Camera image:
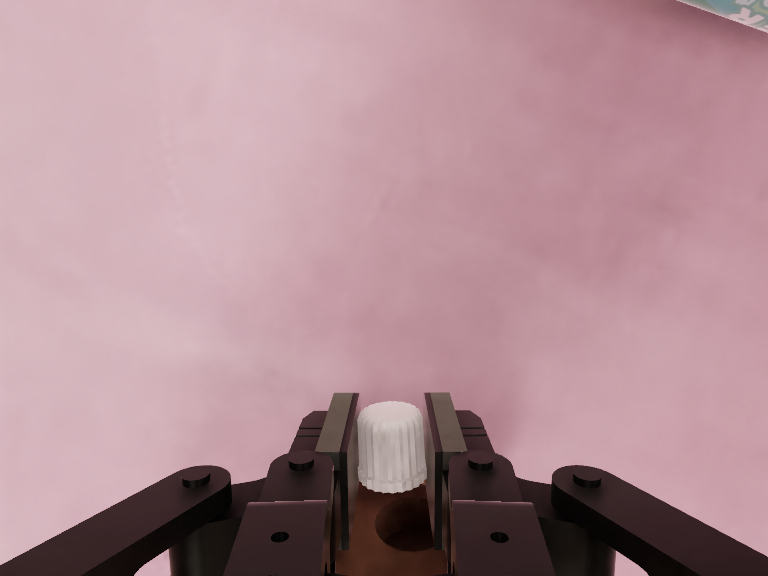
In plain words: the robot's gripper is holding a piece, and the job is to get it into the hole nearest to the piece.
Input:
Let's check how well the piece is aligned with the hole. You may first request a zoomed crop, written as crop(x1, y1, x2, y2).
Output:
crop(280, 346, 510, 576)
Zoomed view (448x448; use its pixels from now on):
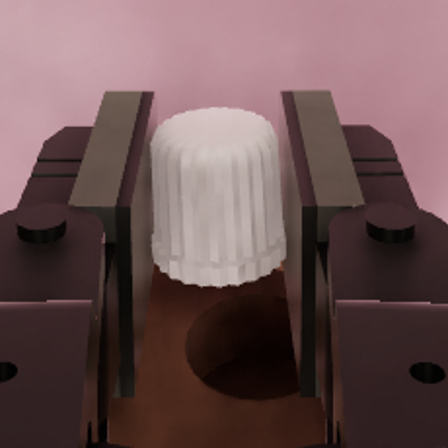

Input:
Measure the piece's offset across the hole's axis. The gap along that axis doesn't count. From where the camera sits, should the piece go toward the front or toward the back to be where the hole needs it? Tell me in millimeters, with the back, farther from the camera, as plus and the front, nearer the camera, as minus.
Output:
-6.7 mm

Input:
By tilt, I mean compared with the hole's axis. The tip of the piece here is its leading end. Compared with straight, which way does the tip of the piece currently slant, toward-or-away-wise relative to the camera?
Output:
Toward the camera

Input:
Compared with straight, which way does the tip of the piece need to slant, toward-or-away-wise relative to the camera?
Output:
Away from the camera

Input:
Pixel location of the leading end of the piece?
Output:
(219, 251)

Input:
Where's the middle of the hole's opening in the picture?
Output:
(257, 344)

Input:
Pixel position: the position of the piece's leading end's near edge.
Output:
(220, 287)

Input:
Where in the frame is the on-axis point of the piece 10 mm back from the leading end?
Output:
(216, 178)

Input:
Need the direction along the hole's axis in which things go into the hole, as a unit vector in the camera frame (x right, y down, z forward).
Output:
[0.04, 0.94, 0.34]

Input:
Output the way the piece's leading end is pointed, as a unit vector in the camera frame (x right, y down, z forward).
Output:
[0.05, 0.98, 0.18]

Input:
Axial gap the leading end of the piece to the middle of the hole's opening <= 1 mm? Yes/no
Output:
No

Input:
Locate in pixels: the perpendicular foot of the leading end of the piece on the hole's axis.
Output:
(255, 285)

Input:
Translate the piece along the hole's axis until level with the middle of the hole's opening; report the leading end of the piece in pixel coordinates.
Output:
(222, 308)
